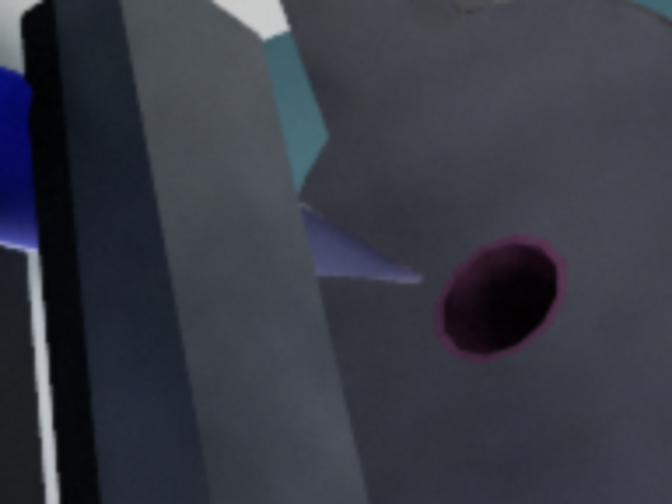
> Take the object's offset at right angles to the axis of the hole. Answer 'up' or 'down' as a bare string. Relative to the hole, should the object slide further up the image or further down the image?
up
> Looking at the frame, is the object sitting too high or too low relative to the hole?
Too low
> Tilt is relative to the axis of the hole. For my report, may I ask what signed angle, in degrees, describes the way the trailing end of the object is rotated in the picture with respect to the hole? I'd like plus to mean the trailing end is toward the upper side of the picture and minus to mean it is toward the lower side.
-3°
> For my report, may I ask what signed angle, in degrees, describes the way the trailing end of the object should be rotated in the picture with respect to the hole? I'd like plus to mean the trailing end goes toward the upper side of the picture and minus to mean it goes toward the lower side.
+3°
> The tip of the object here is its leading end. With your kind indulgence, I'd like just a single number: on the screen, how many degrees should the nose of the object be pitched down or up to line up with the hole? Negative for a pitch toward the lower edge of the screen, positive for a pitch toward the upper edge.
-3°
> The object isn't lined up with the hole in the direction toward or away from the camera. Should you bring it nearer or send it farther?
Farther
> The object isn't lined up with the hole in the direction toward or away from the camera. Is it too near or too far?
Too near
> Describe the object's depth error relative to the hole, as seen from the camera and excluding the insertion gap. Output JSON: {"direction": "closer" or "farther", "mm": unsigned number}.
{"direction": "closer", "mm": 3.1}
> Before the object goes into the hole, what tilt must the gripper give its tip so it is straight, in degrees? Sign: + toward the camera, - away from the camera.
+10°
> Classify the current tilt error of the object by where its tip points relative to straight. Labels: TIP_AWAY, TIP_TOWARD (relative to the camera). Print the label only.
TIP_AWAY
